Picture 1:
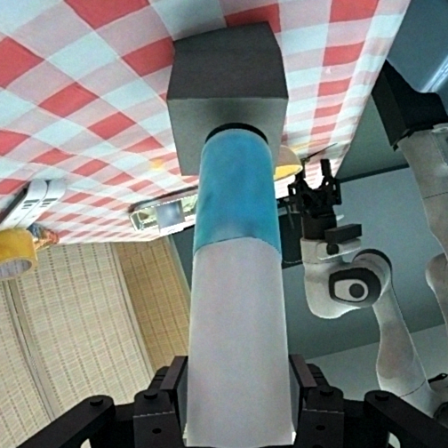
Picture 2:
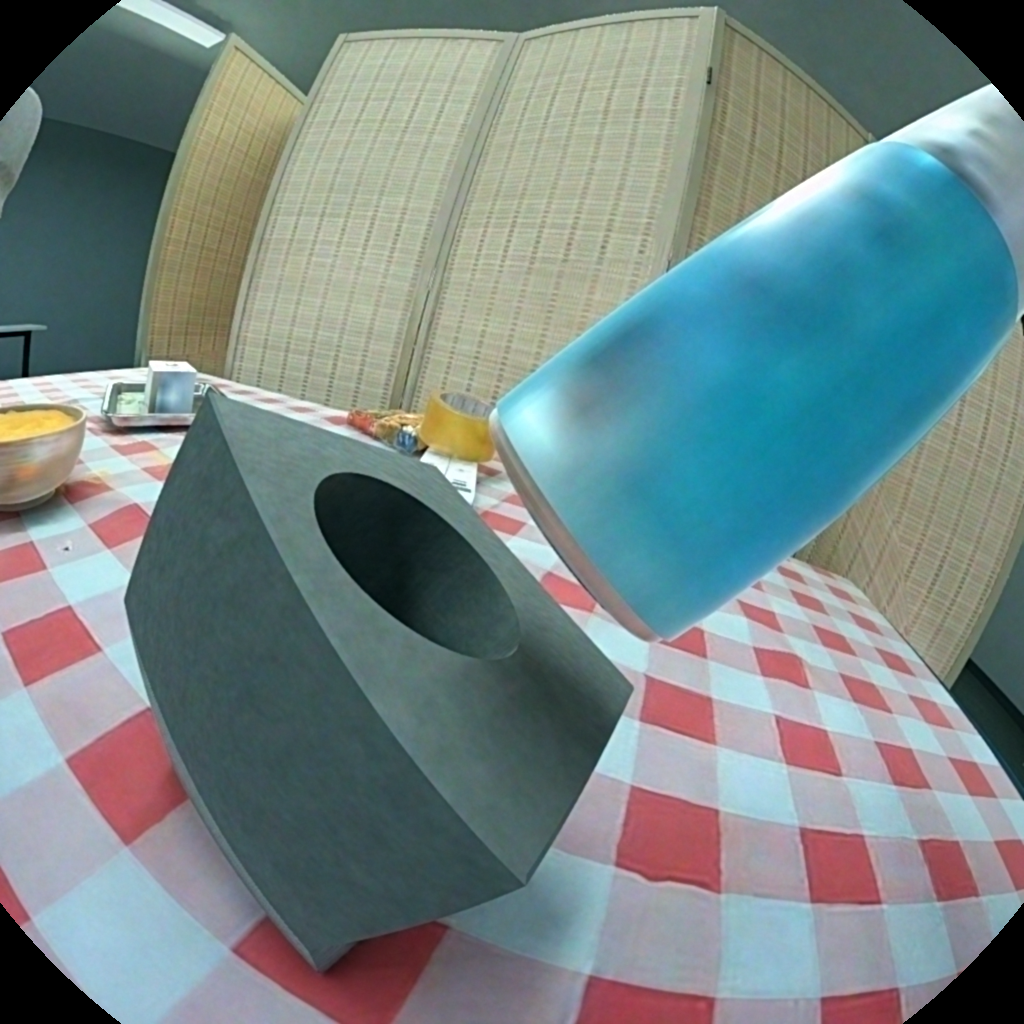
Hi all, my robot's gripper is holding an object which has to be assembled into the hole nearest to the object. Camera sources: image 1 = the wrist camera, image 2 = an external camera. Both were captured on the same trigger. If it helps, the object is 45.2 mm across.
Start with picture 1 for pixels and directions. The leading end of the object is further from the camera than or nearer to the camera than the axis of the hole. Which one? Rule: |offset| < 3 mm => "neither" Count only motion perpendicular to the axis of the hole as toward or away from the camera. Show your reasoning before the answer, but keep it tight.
Picture 1: leading end at [236, 153], hole at [236, 144]
Picture 2: leading end at [571, 529], hole at [425, 556]
Let g be the gap along the axis, d the offset away from picture 1's camera, and s the offset to the right in picture 1
s ≈ -0.2 mm
In picture 1 it looks 6.1 mm out along the axis: 0.74 g + 0.67 d = 6.1
In picture 2 it looks 14.3 mm across the axis (right is positive): -0.91 d - 0.41 s = 14.3
Solving: g = 22.4 mm, d = -15.6 mm
Answer: Nearer
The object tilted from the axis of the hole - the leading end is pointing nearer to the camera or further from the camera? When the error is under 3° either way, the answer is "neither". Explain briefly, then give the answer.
Leading end at [236, 153]
50 mm back along its center line: [236, 209]
If it were straight, that would be at [236, 218]
The difference has a component of 7.9 px nearer to the camera
At about 0.88 px/mm, that's 7.9 / 0.88 = 9.0 mm
Its rear end leans asin(9.0 / 50) = 10° that way, so its leading end points further from the camera
Answer: Further
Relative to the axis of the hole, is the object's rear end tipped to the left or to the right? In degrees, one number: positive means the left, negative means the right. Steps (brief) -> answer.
Leading end at [236, 153]
50 mm back along its center line: [236, 209]
If it were straight, that would be at [236, 218]
The difference has a component of 0.3 px to the left
At about 1.75 px/mm, that's 0.3 / 1.75 = 0.2 mm
Its rear end leans asin(0.2 / 50) = 0° that way
Answer: 0
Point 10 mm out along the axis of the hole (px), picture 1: [236, 155]
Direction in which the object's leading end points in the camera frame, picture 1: [-0.02, -0.91, 0.42]
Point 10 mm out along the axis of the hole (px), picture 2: [460, 516]
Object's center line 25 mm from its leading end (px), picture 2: [699, 434]
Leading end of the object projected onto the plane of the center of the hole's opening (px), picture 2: [479, 622]
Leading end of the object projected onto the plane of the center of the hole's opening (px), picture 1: [235, 130]
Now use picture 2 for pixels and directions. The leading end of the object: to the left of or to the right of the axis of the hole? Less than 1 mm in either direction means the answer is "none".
Right
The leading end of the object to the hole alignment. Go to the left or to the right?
Left
